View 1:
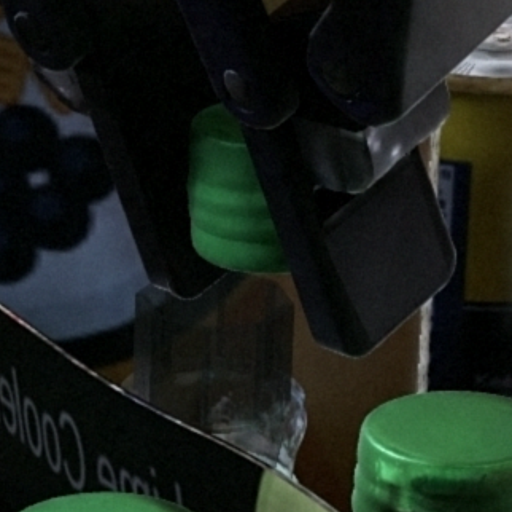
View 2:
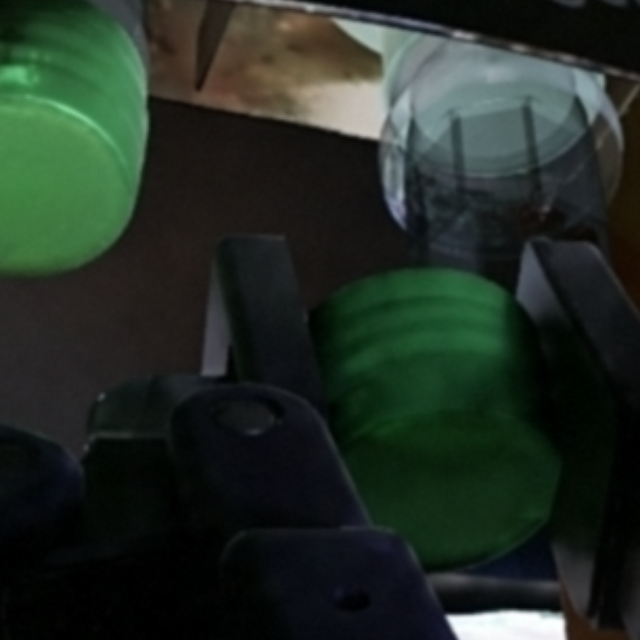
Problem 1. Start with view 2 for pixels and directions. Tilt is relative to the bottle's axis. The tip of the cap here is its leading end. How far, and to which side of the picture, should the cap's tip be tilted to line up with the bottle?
5° to the right
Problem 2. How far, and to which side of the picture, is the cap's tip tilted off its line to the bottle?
5° to the left
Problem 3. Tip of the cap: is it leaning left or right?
Left.
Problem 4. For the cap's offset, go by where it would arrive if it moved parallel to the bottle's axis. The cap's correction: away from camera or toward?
Toward the camera.
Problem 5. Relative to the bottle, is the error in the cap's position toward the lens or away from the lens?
Away from the lens
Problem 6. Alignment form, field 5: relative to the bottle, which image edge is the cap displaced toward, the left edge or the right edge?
Left edge
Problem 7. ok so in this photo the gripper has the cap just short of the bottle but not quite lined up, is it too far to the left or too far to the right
too far to the left
